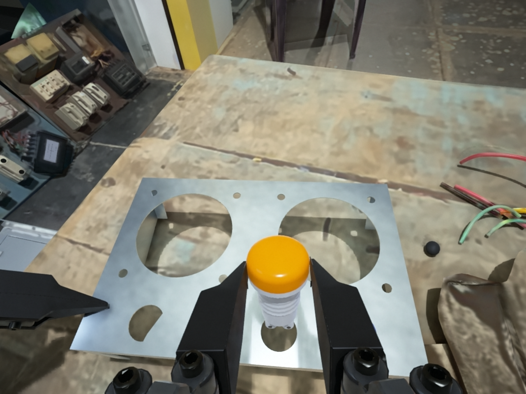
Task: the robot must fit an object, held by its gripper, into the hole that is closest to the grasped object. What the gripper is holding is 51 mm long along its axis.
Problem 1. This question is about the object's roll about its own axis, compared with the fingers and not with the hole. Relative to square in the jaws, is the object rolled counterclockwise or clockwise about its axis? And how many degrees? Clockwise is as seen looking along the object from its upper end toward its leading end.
Clockwise, 3 deg
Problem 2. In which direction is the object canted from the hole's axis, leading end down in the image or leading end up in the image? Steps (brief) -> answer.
Leading end at (279, 319)
50 mm back along its center line: (277, 252)
If it were straight, that would be at (279, 284)
The difference has a component of 34.1 px up in the image
At about 2.33 px/mm, that's 34.1 / 2.33 = 14.6 mm
Its upper end leans asin(14.6 / 50) = 17° that way, so its leading end points down in the image
Answer: Down
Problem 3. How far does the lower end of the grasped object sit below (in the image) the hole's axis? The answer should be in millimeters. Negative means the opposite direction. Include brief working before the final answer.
Leading end at (279, 319), hole at (278, 331)
Gap along the axis ≈ 25.8 mm
Pushed straight in, it lands at (279, 331)
Its miss has a component of 0.4 px up in the image
Scale that way ≈ 1.81 px/mm
Offset = 0.4 / 1.81 = 0.2 mm
Answer: -0.2
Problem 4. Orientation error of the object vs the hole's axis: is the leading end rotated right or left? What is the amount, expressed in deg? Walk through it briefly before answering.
Leading end at (279, 319)
50 mm back along its center line: (277, 252)
If it were straight, that would be at (279, 284)
The difference has a component of 0.8 px left
At about 2.47 px/mm, that's 0.8 / 2.47 = 0.3 mm
Its upper end leans asin(0.3 / 50) = 0° that way
Answer: 0 deg
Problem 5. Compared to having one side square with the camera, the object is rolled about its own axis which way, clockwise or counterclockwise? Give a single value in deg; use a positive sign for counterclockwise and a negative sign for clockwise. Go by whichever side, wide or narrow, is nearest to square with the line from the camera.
-3
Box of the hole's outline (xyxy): [260, 313, 297, 352]
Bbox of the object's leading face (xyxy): [265, 309, 293, 330]
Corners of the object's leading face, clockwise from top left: (267, 309), (292, 310), (293, 330), (265, 329)
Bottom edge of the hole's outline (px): (279, 352)
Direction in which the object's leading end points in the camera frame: [0.05, 0.81, 0.58]
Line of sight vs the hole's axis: 12 deg
